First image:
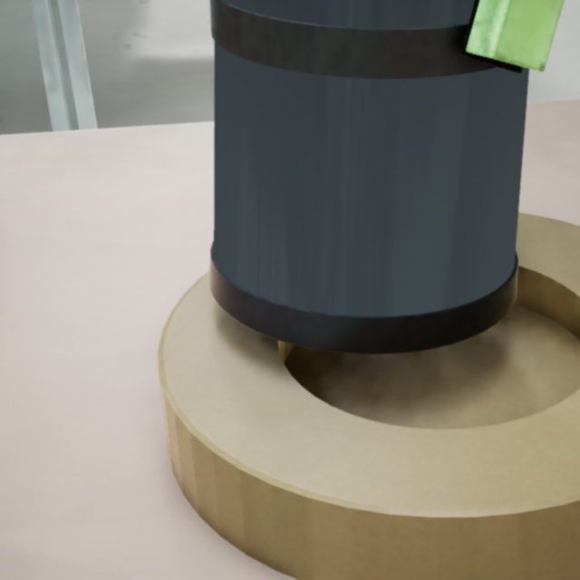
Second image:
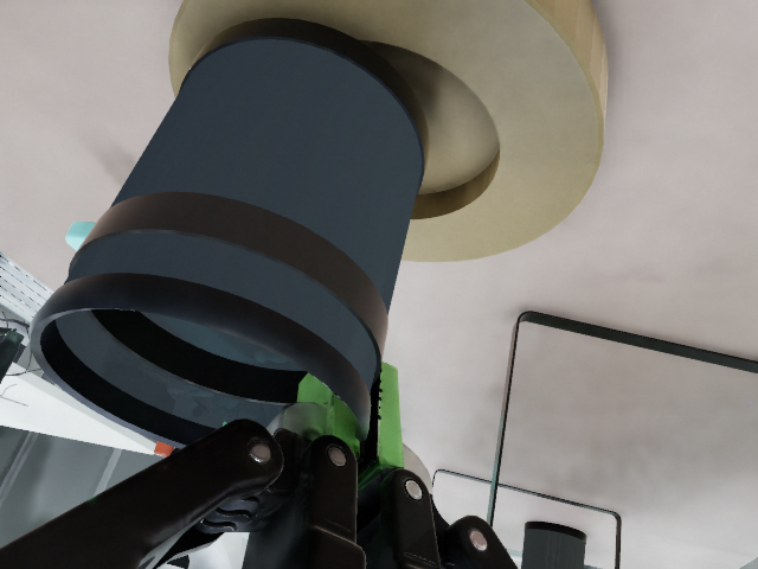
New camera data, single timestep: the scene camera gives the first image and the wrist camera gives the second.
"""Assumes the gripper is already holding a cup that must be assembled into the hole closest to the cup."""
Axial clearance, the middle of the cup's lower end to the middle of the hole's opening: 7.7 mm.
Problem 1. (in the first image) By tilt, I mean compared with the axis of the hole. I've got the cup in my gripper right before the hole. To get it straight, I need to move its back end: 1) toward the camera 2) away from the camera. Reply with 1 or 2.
1

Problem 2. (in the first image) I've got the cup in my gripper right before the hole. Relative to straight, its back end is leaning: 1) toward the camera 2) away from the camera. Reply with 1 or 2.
2

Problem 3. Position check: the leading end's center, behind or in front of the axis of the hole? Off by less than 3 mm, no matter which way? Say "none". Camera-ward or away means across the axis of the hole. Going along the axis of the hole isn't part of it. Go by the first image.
Behind

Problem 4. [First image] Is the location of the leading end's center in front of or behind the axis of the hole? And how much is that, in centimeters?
Behind, 1.2 cm

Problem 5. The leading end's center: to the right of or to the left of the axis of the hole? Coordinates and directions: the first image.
Left

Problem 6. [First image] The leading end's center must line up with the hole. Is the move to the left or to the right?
Right

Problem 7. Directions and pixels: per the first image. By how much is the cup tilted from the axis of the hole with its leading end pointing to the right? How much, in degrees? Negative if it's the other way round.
-3
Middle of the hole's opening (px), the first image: (439, 333)
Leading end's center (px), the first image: (362, 285)
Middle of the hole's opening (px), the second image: (376, 144)
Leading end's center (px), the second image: (308, 132)
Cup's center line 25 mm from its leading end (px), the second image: (286, 185)
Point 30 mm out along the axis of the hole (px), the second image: (355, 213)
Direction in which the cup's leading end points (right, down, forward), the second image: [0.19, -0.79, 0.58]
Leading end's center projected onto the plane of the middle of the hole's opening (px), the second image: (314, 115)
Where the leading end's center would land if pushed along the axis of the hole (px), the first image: (363, 310)

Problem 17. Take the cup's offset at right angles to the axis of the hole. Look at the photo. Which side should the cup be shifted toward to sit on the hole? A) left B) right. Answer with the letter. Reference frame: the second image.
B
